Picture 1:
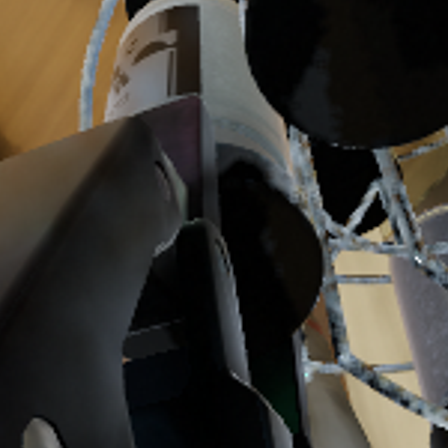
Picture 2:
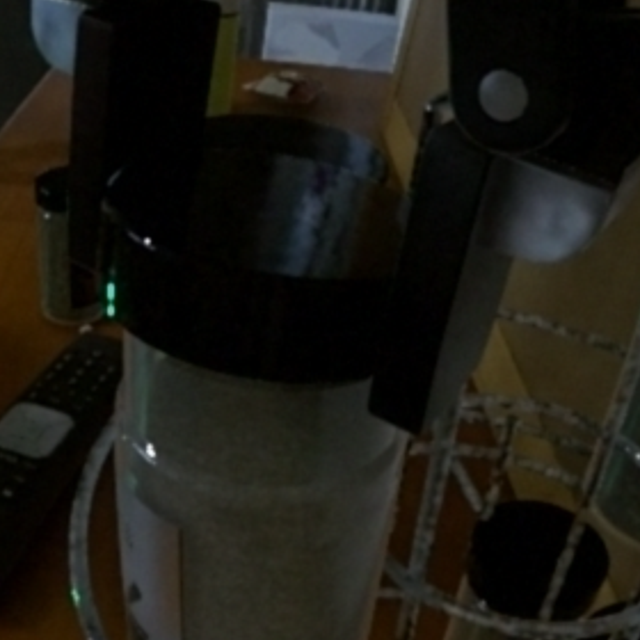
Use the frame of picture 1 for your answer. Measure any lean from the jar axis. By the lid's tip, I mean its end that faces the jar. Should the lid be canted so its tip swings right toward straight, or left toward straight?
Right
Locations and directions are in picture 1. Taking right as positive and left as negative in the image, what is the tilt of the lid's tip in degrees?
-5°
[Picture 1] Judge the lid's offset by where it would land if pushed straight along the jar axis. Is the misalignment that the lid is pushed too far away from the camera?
No
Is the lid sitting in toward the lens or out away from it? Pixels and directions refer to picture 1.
in
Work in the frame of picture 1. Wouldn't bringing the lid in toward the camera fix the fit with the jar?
No
